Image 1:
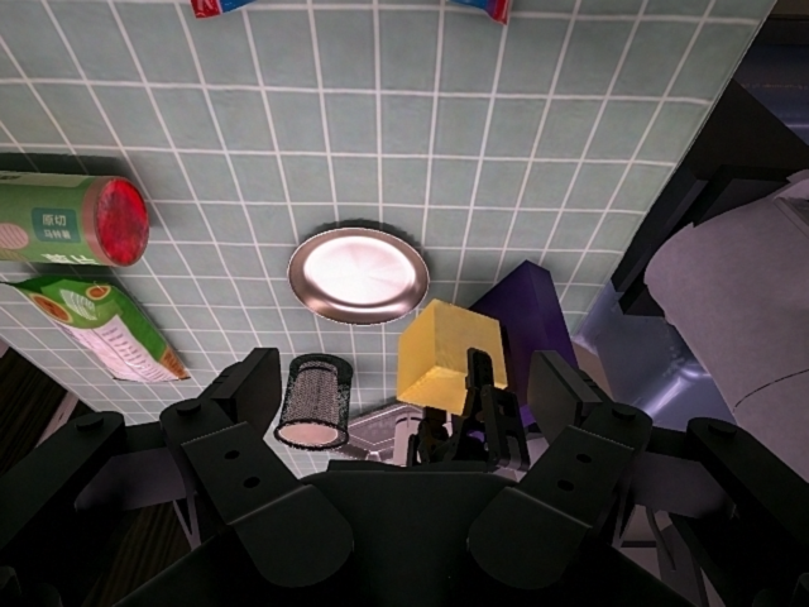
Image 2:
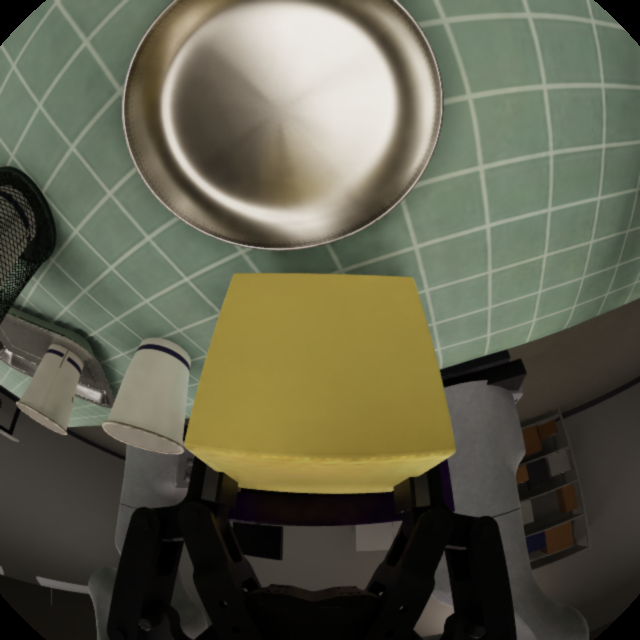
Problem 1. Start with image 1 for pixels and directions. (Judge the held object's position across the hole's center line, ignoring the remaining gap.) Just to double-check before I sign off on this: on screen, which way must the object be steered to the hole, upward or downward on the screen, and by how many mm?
Downward, 2 mm

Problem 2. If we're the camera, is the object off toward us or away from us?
toward us

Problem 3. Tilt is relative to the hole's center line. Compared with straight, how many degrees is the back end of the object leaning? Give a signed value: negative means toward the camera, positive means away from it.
+4°

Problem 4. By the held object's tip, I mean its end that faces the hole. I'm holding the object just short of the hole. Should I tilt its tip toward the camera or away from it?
Away from the camera.

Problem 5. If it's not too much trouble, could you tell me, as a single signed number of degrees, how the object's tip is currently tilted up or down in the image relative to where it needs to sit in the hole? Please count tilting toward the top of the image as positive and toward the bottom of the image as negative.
+2°

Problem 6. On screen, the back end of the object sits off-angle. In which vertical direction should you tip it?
Up

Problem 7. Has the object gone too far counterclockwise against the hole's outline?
No

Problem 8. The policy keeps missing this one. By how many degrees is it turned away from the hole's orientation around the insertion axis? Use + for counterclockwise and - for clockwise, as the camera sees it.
-2°
